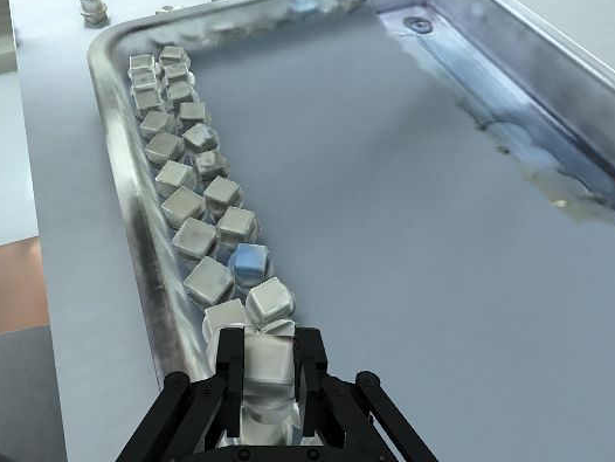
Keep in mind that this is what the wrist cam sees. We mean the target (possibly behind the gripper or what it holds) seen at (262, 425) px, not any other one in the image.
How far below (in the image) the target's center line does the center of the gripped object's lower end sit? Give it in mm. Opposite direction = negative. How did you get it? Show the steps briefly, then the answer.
Lower end at (268, 401), target at (262, 425)
Gap along the axis ≈ 28.3 mm
Pushed straight on, it lands at (269, 420)
Its miss has a component of 5.0 px up in the image
Scale that way ≈ 2.54 px/mm
Offset = 5.0 / 2.54 = 2.0 mm
=> -2.0
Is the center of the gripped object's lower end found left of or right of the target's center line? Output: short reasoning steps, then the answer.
Lower end at (268, 401), target at (262, 425)
Gap along the axis ≈ 28.3 mm
Pushed straight on, it lands at (269, 420)
Its miss has a component of 6.5 px right
Scale that way ≈ 2.31 px/mm
Offset = 6.5 / 2.31 = 2.8 mm
=> Right
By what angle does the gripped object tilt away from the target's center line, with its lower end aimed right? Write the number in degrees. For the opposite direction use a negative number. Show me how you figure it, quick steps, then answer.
Lower end at (268, 401)
20 mm back along its center line: (268, 370)
If it were straight, that would be at (268, 384)
The difference has a component of 0.4 px left
At about 2.79 px/mm, that's 0.4 / 2.79 = 0.1 mm
Its top leans asin(0.1 / 20) = 0° that way
=> 0
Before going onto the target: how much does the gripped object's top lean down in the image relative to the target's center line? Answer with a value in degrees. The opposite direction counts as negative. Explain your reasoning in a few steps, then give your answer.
Lower end at (268, 401)
20 mm back along its center line: (268, 370)
If it were straight, that would be at (268, 384)
The difference has a component of 14.8 px up in the image
At about 2.89 px/mm, that's 14.8 / 2.89 = 5.1 mm
Its top leans asin(5.1 / 20) = 15° that way, so its lower end points down in the image
=> -15
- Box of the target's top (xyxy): [239, 399, 287, 452]
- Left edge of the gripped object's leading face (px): (243, 401)
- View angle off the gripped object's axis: 30°
